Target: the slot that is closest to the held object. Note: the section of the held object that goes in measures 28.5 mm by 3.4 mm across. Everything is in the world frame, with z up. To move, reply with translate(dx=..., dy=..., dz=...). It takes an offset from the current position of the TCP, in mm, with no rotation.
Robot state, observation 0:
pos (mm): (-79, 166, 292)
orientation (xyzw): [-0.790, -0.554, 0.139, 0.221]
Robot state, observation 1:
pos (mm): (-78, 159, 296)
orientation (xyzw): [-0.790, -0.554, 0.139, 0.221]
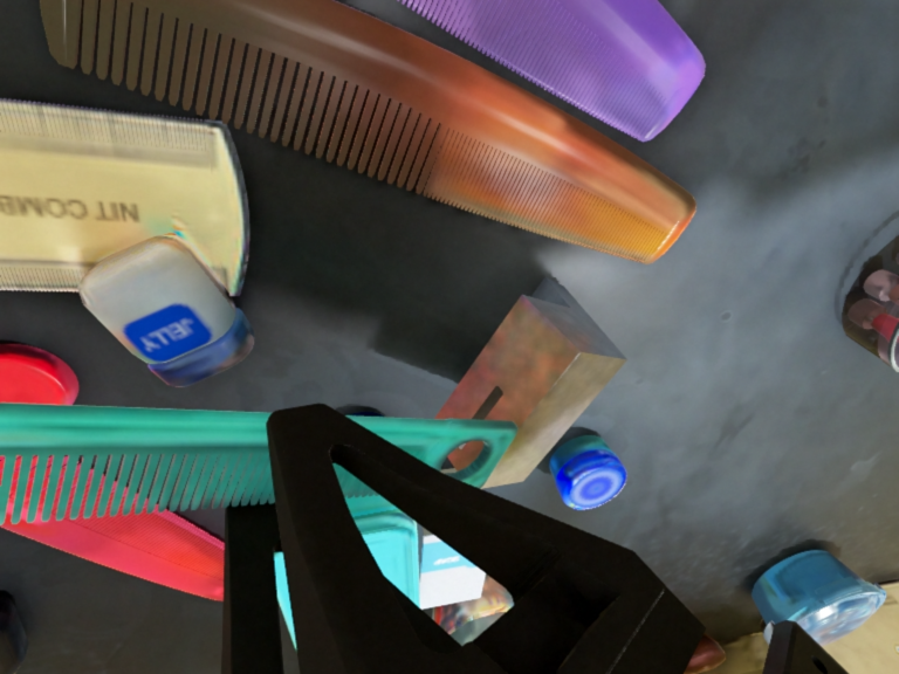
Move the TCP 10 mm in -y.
translate(dx=0, dy=-10, dz=0)
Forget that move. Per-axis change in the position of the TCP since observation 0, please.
(1, -7, 4)
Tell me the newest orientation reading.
[-0.790, -0.554, 0.139, 0.221]
